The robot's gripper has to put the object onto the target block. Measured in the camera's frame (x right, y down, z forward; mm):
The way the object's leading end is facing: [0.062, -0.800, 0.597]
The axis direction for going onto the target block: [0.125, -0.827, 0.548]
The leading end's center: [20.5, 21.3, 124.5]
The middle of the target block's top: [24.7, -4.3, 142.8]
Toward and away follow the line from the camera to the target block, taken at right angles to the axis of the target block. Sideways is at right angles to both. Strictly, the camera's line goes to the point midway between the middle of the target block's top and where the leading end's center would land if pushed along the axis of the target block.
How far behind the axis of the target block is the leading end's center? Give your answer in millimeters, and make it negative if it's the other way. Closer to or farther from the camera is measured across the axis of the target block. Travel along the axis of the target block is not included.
-1.2

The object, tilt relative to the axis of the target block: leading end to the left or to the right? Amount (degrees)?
Left, 4°

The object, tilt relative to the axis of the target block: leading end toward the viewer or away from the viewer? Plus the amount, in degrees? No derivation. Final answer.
Away, 3°
